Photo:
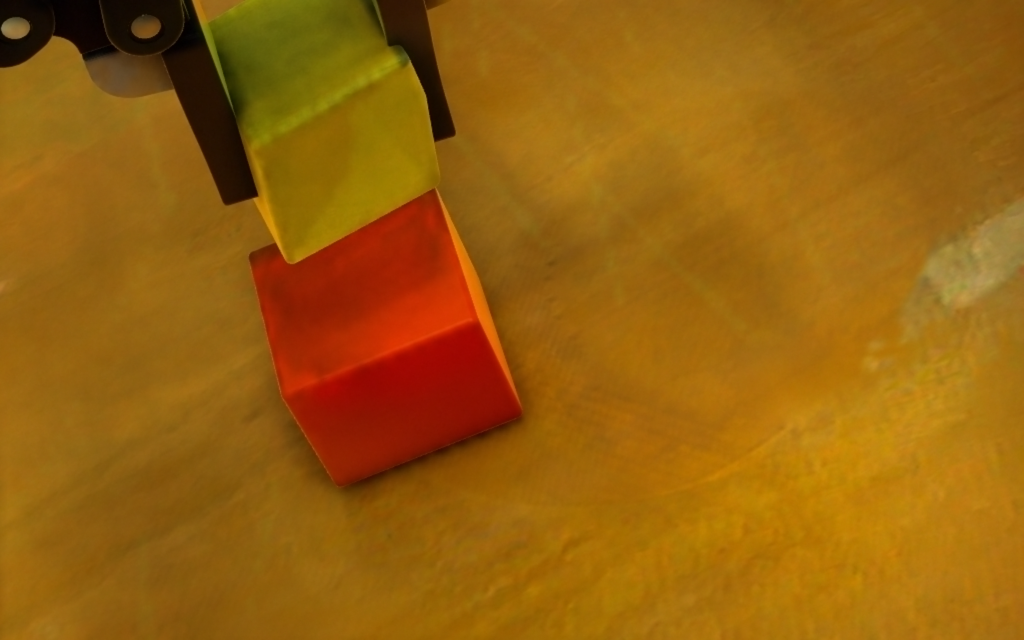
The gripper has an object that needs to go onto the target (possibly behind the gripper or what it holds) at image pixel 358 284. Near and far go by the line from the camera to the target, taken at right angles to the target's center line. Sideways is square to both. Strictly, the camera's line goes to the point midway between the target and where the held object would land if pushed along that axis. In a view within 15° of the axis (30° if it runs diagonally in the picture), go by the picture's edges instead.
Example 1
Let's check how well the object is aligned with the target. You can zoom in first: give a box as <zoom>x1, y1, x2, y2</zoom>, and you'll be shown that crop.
<zoom>100, 0, 600, 500</zoom>
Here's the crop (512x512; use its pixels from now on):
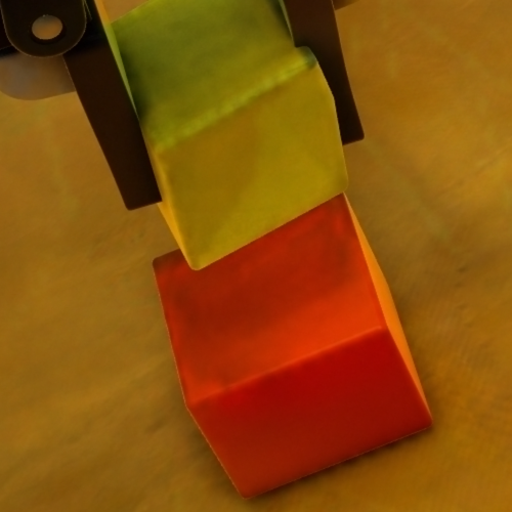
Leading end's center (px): [239, 172]
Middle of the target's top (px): [264, 291]
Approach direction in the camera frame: [0.26, 0.61, 0.74]
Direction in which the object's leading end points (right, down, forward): [0.27, 0.63, 0.73]
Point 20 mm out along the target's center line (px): [227, 216]
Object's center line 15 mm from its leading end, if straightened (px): [209, 111]
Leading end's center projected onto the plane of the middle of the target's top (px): [281, 260]
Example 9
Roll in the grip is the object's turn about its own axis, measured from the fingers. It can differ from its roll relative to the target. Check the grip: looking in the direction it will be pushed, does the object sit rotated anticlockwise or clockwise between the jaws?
It sits rotated anticlockwise between the jaws.
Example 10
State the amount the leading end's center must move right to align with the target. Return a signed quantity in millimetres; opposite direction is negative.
-5
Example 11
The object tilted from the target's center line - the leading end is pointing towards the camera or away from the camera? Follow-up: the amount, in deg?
1 deg towards
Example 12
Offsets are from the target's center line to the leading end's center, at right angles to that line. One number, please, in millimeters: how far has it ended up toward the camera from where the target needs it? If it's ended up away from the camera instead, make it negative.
-5 mm
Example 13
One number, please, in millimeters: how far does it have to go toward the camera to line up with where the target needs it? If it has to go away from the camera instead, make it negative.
+5 mm
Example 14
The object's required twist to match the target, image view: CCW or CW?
CW
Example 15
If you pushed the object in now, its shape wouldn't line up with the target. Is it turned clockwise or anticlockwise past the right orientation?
It's turned anticlockwise past it.
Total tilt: 1 deg
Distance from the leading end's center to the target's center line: 7 mm
